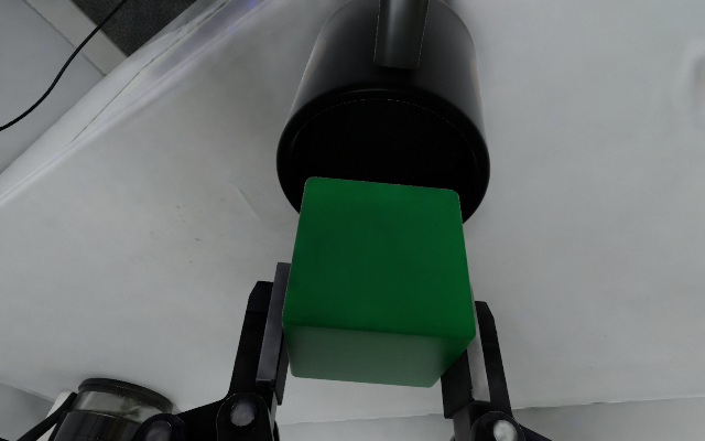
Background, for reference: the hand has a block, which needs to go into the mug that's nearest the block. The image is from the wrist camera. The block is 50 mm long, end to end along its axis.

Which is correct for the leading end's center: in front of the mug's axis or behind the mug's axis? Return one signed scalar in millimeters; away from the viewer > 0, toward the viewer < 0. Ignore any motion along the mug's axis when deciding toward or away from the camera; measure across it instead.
-0.4

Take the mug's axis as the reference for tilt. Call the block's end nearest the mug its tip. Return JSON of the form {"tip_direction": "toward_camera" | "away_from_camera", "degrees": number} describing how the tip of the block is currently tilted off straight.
{"tip_direction": "toward_camera", "degrees": 5}

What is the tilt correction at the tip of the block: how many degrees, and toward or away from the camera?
5° away from the camera

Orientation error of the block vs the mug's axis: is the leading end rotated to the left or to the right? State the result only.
left
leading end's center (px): (374, 225)
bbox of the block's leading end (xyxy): [306, 173, 459, 265]
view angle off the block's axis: 54°
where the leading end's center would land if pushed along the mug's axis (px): (379, 184)
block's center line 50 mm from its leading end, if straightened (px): (358, 354)
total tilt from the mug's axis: 7°
